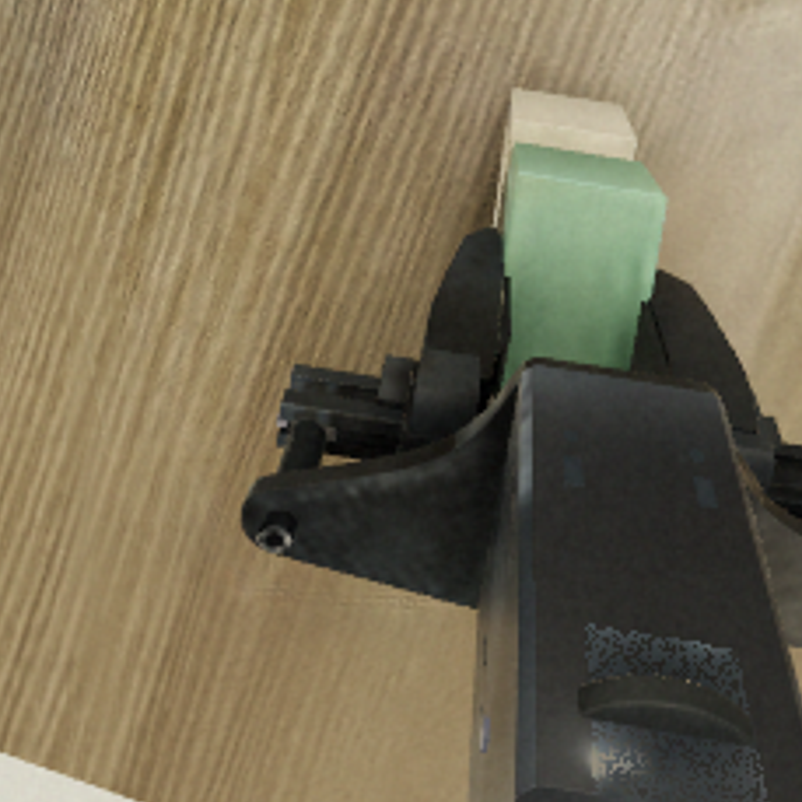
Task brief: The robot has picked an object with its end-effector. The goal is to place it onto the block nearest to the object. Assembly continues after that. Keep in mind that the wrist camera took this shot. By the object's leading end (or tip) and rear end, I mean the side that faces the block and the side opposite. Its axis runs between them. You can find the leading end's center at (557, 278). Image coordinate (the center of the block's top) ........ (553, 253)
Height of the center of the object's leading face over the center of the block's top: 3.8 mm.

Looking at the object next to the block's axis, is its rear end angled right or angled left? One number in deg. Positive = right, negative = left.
2.0
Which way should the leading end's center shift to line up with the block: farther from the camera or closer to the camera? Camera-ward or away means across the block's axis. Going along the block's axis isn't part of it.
Closer
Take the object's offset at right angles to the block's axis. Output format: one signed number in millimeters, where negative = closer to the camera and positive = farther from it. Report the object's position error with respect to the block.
4
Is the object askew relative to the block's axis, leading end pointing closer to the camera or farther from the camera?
Farther
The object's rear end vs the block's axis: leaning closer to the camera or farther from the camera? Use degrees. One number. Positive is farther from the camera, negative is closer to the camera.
-4.6
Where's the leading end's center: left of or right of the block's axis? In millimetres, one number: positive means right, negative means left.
0
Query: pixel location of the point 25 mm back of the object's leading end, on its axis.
(566, 326)
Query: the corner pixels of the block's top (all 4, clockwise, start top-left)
(510, 118), (639, 138), (595, 385), (472, 364)
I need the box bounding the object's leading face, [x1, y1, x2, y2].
[472, 139, 643, 415]
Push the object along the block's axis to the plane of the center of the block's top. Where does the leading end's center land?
(556, 270)
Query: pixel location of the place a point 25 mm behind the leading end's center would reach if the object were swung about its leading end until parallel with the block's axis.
(563, 335)
